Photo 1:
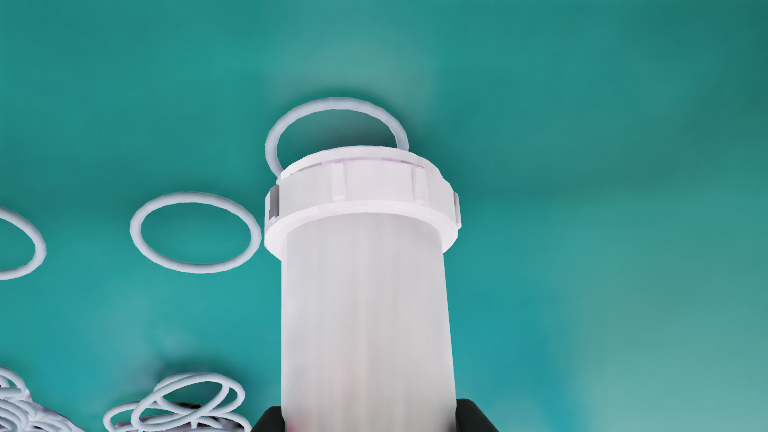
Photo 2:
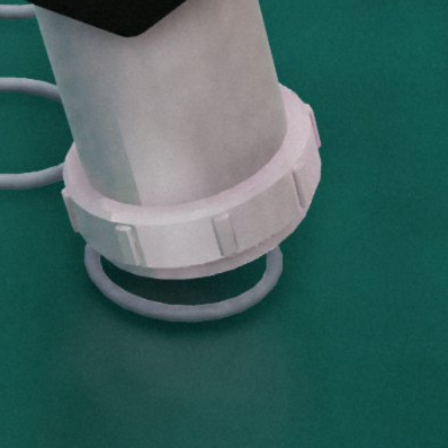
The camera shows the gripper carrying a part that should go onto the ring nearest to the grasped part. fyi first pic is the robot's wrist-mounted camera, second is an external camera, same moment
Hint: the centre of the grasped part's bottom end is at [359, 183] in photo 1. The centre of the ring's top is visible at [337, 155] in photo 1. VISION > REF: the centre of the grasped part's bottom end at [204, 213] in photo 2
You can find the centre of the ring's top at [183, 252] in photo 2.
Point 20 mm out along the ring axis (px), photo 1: [341, 251]
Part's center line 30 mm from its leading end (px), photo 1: [367, 370]
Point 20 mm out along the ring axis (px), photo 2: [190, 114]
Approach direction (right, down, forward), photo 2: [-0.01, 0.77, 0.63]
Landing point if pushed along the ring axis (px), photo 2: [201, 268]
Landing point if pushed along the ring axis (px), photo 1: [356, 146]
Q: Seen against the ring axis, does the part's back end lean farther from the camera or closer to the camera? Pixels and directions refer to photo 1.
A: Farther
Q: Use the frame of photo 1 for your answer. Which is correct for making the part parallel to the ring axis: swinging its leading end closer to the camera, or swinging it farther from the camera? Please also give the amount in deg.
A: Farther, 15 deg
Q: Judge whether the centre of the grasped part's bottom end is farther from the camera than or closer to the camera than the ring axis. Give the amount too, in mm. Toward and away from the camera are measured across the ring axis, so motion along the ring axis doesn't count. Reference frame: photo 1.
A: Closer, 1.9 mm
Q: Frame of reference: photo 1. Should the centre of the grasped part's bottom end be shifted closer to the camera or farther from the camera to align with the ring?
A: Farther
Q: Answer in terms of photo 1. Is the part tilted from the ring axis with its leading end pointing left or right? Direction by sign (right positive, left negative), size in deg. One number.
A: 1
